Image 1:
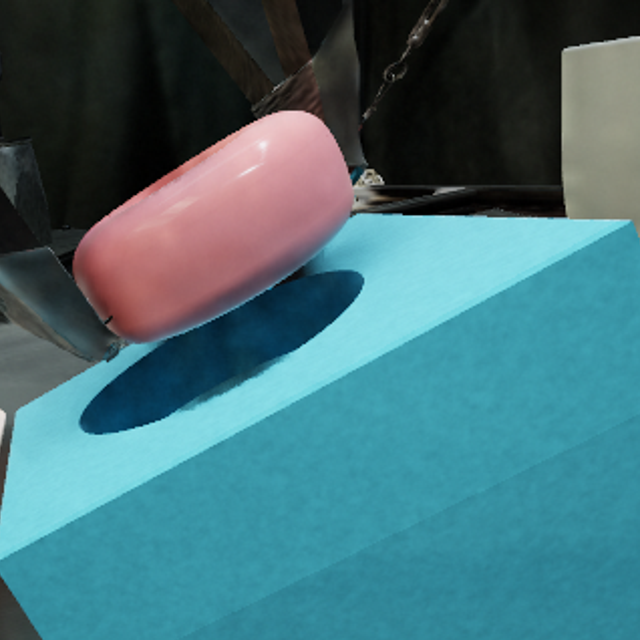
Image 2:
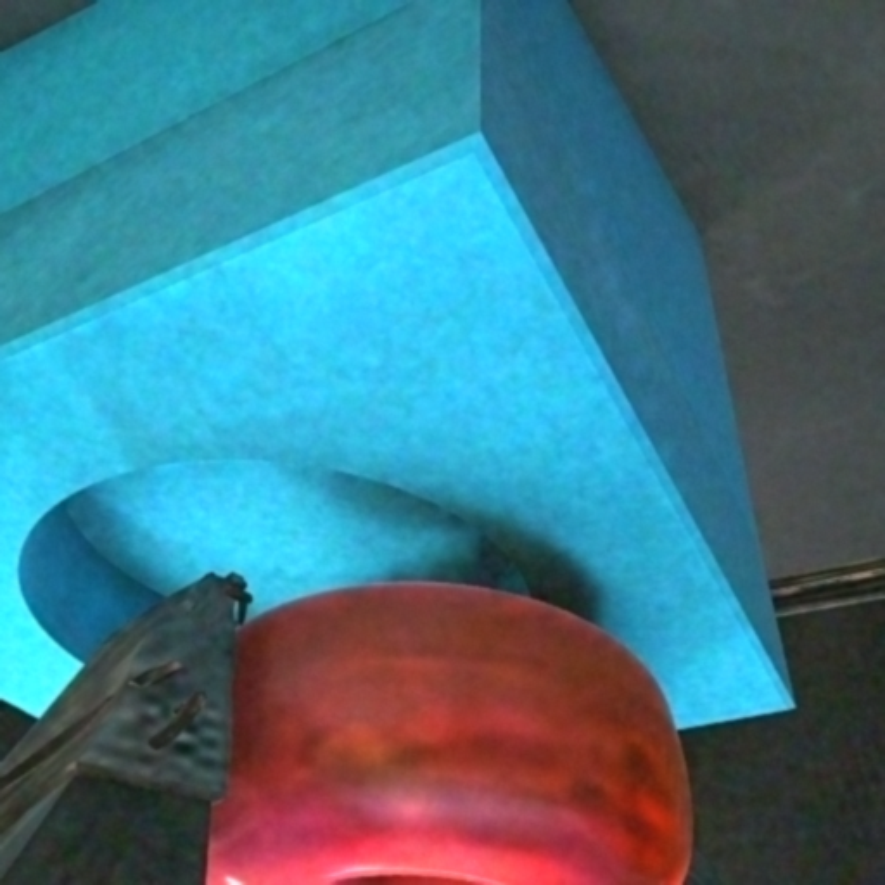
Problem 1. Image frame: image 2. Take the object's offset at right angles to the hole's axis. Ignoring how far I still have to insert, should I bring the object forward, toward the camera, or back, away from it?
I should bring it forward.
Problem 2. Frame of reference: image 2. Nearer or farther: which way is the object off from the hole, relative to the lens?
Farther
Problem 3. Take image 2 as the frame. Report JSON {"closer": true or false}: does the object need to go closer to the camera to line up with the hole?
{"closer": true}
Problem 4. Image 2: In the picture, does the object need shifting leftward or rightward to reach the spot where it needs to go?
It needs shifting leftward.
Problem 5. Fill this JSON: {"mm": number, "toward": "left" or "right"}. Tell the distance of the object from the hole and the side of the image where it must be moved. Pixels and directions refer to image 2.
{"mm": 18.9, "toward": "left"}
